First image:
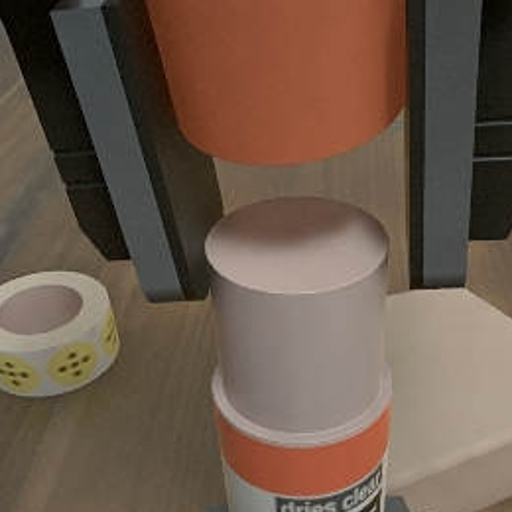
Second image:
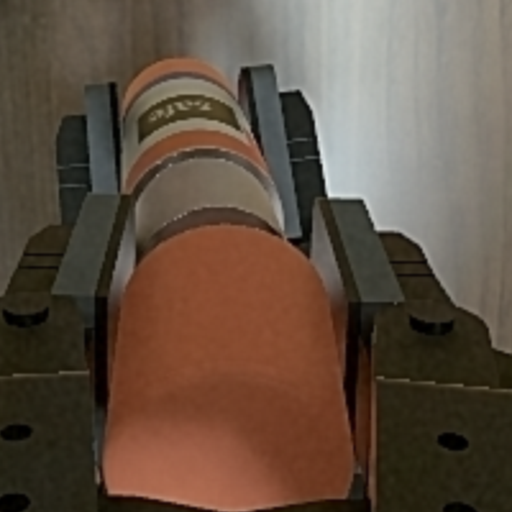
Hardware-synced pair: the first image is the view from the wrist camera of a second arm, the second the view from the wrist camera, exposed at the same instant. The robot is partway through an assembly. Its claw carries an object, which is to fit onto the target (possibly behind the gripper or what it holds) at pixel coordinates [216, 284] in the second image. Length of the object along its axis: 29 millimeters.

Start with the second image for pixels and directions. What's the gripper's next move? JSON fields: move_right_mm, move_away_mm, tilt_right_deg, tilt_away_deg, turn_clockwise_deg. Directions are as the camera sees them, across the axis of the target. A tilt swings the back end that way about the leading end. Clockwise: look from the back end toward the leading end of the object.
{"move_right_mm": -0.3, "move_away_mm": 3.1, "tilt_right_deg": 6, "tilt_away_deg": -8, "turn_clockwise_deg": 0}
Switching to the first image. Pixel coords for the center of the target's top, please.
[297, 239]
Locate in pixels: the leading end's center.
[291, 98]
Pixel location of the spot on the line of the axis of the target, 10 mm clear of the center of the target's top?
[294, 167]
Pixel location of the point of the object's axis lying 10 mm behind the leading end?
[279, 13]
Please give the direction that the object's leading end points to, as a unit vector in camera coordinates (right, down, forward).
[0.10, 0.65, 0.75]
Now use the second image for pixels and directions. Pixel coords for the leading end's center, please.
[225, 315]
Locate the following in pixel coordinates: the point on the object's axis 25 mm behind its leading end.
[227, 449]
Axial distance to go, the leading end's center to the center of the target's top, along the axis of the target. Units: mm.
17.2 mm
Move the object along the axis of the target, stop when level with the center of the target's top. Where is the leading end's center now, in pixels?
[213, 264]
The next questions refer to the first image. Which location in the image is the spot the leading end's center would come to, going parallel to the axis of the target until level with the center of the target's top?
[296, 227]
